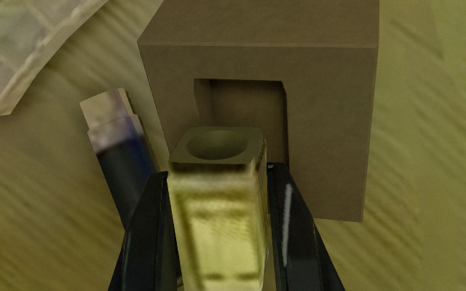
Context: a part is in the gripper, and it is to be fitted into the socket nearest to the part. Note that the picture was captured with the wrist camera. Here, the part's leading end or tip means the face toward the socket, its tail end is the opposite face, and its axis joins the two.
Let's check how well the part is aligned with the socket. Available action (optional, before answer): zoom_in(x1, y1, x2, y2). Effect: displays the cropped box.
zoom_in(120, 20, 380, 280)
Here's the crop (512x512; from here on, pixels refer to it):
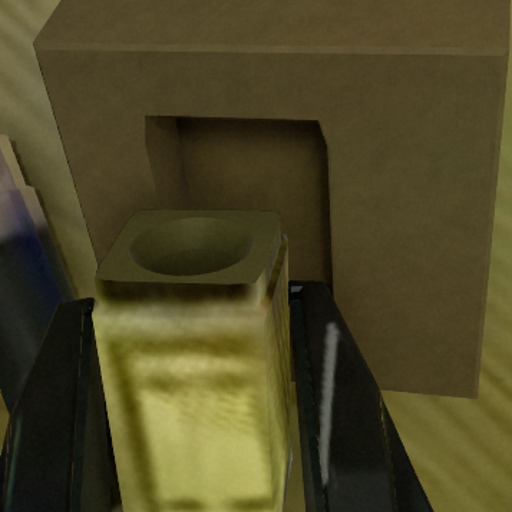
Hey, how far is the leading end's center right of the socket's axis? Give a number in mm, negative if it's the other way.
-0.2
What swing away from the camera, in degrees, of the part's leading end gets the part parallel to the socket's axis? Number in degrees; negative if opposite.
-16
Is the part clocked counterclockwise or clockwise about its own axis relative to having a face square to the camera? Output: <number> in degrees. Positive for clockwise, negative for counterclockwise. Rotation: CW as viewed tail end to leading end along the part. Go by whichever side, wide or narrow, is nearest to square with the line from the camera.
-18
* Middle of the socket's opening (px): (247, 239)
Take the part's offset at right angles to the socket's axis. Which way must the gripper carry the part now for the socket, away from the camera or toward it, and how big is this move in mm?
Toward the camera, 11.1 mm.
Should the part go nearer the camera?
Yes
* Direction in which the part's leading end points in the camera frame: [0.17, -0.47, 0.86]
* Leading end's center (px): (218, 332)
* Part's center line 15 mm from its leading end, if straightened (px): (193, 416)
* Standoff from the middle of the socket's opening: 8.7 mm
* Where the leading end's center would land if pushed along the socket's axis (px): (231, 289)
